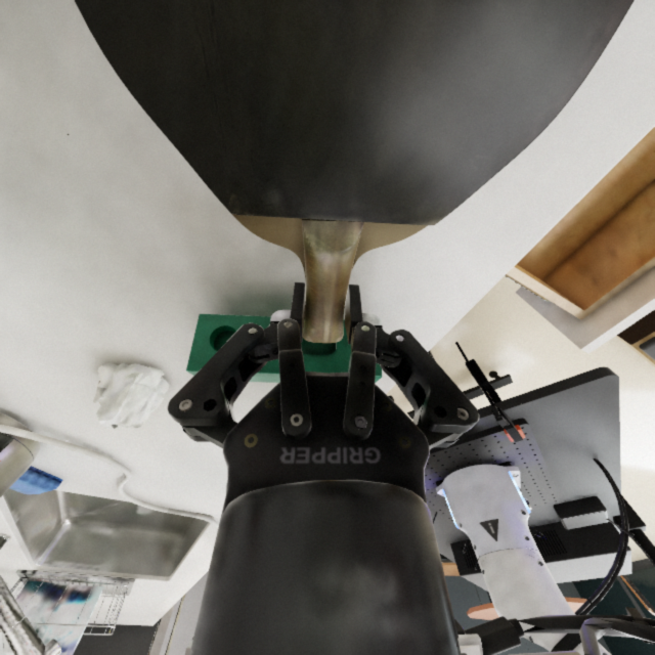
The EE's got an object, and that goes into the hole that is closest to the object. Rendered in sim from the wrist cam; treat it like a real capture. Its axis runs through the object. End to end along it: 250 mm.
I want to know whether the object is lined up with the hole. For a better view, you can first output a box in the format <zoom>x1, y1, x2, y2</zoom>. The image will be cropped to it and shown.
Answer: <zoom>240, 180, 420, 360</zoom>
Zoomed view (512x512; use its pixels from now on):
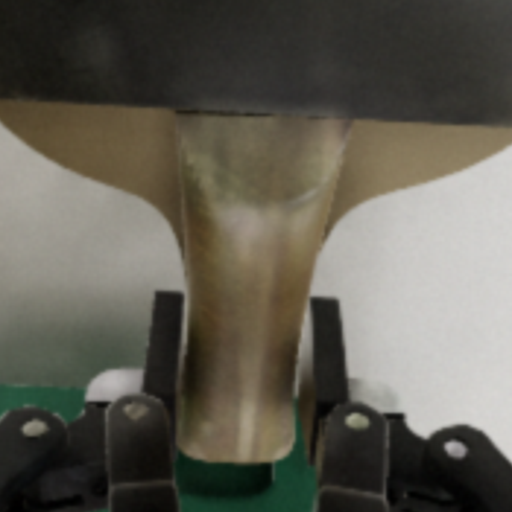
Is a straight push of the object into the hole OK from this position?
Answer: Not yet. Tilt the object's rear end 11.8 degrees toward the camera, pivoting on its leading end. Shift the object 3.3 mm left and 0.6 mm toward the camera. Then slide it straight in.
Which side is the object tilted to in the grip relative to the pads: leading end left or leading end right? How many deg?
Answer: 1.1 degrees left
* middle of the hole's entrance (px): (218, 459)
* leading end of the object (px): (232, 432)
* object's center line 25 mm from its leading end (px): (238, 376)
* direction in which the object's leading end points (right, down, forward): [-0.08, 0.58, 0.81]
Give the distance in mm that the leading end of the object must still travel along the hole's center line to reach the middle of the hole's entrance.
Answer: Can't tell exactly from this far: roughly 14 to 38 mm. A closer look would settle it.
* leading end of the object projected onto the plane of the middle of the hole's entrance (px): (229, 459)
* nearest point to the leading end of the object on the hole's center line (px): (220, 433)
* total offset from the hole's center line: 3.3 mm
